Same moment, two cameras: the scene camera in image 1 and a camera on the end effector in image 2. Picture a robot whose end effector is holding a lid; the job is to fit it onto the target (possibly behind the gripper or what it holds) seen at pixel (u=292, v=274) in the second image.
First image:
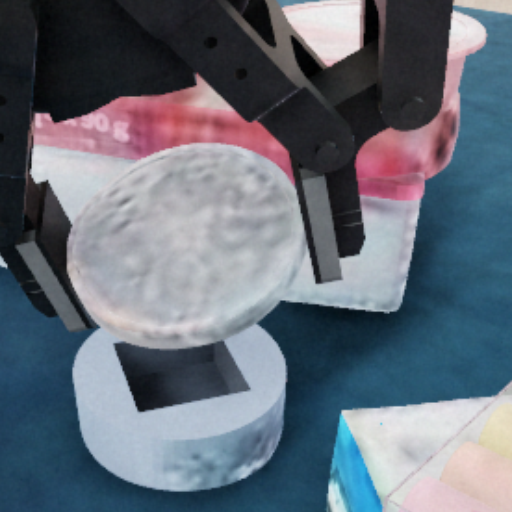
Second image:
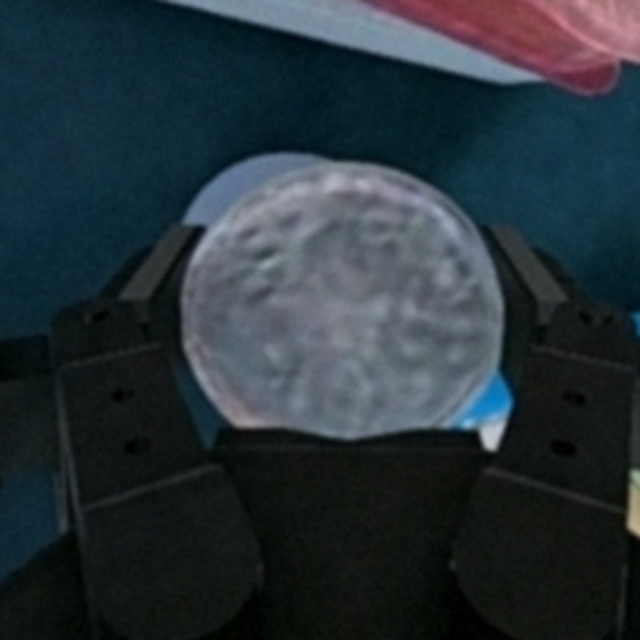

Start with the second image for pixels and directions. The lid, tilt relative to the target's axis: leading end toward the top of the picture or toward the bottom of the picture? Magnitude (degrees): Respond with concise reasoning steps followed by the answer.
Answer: Leading end at (340, 307)
10 mm back along its center line: (341, 340)
If it were straight, that would be at (354, 320)
The difference has a component of 20.1 px toward the bottom of the picture
At about 5.77 px/mm, that's 20.1 / 5.77 = 3.5 mm
Its back end leans asin(3.5 / 10) = 20° that way, so its leading end points toward the top of the picture
So: 20° up
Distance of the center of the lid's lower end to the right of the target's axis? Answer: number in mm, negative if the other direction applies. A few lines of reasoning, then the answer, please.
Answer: Leading end at (340, 307), target at (292, 274)
Gap along the axis ≈ 37.4 mm
Pushed straight on, it lands at (303, 270)
Its miss has a component of 10.6 px to the right
Scale that way ≈ 3.95 px/mm
Offset = 10.6 / 3.95 = 2.7 mm
So: 2.7
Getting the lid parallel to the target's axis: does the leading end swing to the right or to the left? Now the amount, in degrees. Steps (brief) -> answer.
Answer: Leading end at (340, 307)
10 mm back along its center line: (341, 340)
If it were straight, that would be at (354, 320)
The difference has a component of 11.8 px to the left
At about 5.32 px/mm, that's 11.8 / 5.32 = 2.2 mm
Its back end leans asin(2.2 / 10) = 13° that way, so its leading end points to the right
So: 13° left
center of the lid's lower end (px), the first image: (185, 248)
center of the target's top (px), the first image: (178, 364)
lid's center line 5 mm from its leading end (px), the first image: (180, 236)
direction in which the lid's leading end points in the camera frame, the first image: [0.31, 0.58, 0.75]
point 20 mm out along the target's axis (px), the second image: (309, 292)
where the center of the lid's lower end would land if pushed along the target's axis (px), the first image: (188, 363)
